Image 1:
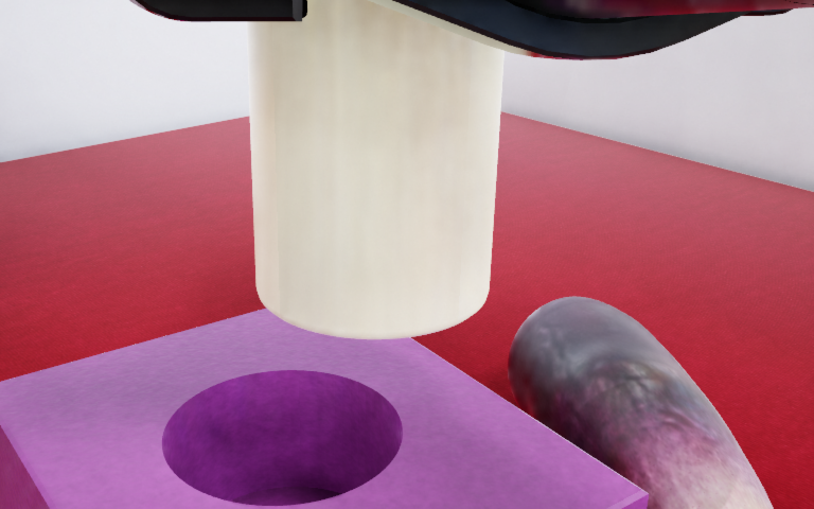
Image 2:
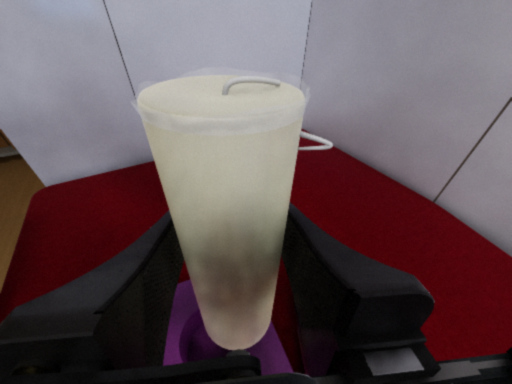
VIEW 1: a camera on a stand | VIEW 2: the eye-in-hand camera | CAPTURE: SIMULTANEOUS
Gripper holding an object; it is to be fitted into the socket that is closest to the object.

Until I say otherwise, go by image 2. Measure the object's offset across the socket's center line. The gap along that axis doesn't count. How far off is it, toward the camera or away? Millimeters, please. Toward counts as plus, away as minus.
-1 mm
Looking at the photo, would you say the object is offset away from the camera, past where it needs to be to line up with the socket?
Yes
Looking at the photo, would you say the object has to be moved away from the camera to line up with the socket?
No
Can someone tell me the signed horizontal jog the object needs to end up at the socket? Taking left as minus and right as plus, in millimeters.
-22 mm
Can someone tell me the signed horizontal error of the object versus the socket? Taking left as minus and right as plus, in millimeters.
+22 mm
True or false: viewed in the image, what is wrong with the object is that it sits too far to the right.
True
